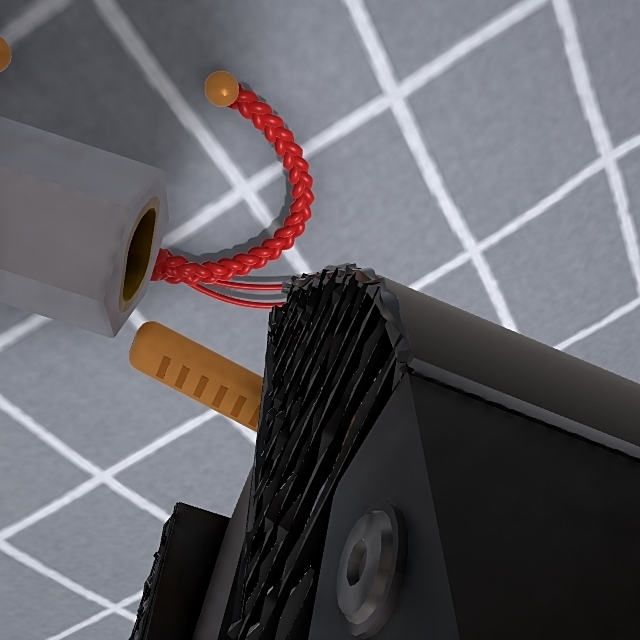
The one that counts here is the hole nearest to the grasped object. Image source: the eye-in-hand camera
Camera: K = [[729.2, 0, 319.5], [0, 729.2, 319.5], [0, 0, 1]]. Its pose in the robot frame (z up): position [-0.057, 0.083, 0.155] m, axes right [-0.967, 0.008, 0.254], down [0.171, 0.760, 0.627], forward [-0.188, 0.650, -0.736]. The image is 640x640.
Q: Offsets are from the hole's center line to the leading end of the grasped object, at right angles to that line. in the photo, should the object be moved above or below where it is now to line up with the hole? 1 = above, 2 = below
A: 1

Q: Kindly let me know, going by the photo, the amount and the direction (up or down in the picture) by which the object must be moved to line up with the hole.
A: Up, 10 mm

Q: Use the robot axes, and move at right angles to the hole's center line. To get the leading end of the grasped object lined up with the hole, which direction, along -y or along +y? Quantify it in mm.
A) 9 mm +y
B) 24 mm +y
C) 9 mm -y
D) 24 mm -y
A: C

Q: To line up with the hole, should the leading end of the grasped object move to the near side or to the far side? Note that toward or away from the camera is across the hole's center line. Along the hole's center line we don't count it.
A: near side

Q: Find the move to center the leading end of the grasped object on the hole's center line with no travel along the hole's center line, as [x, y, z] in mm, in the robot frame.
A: [-4.4, -8.6, -3.8]

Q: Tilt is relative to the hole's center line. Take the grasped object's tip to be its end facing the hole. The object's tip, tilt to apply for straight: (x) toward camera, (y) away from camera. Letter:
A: y

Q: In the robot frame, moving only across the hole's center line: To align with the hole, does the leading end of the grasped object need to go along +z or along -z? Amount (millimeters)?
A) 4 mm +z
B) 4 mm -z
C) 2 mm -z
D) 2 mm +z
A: B

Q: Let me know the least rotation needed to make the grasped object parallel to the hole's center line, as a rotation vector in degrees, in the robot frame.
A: [2, -5, 8]

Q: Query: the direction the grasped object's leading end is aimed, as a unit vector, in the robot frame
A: [0.78, -0.38, -0.49]

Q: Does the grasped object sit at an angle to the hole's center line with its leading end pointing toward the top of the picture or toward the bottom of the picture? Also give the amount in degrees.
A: up, 10°

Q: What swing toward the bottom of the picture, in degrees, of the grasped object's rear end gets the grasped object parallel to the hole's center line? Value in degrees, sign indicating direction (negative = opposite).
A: -10

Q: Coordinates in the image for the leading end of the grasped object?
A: (134, 339)

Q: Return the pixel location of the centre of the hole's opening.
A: (139, 255)

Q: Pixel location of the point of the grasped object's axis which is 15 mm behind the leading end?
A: (240, 395)

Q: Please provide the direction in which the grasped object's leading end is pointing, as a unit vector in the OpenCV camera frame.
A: [-0.88, -0.47, -0.04]

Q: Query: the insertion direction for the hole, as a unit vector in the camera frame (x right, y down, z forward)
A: [-0.95, -0.31, -0.01]

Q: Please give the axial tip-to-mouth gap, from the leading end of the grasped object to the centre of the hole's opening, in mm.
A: 2 mm

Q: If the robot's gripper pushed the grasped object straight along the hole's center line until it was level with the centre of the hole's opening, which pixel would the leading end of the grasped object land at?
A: (117, 334)

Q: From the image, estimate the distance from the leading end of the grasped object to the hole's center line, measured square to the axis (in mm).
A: 10 mm
